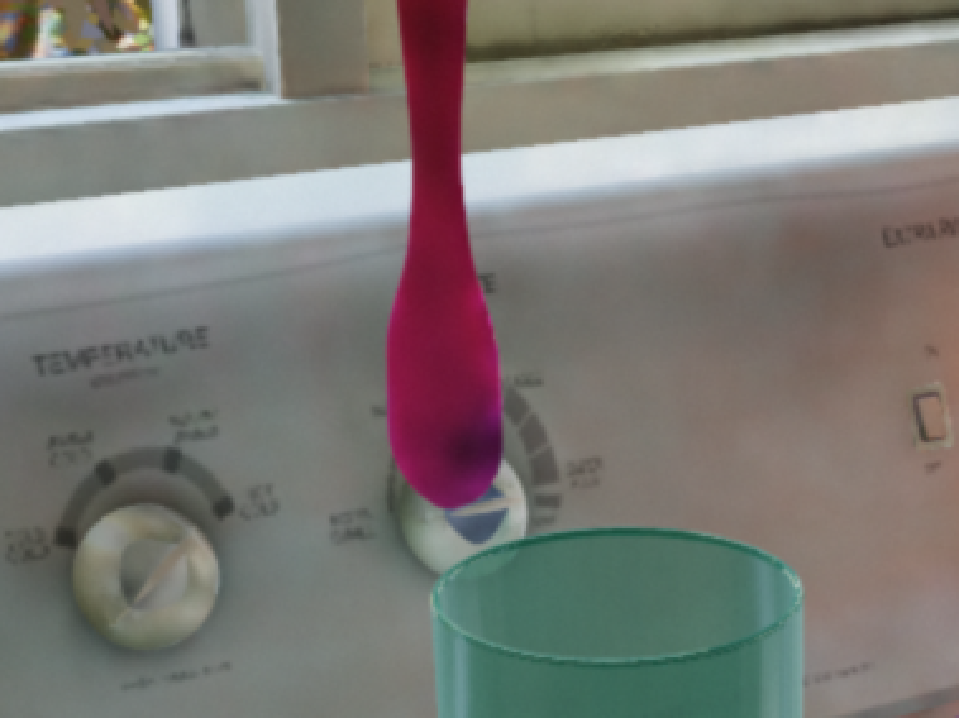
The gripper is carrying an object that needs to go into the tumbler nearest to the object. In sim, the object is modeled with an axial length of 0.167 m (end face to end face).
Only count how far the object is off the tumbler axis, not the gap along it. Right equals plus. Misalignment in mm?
-35 mm

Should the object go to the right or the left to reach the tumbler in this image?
The right

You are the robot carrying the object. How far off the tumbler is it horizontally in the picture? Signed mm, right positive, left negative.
-35 mm

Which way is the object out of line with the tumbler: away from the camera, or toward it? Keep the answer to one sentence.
It is out of line away from the camera.

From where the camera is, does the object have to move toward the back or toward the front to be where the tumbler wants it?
front

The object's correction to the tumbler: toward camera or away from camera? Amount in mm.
Toward camera, 25 mm.
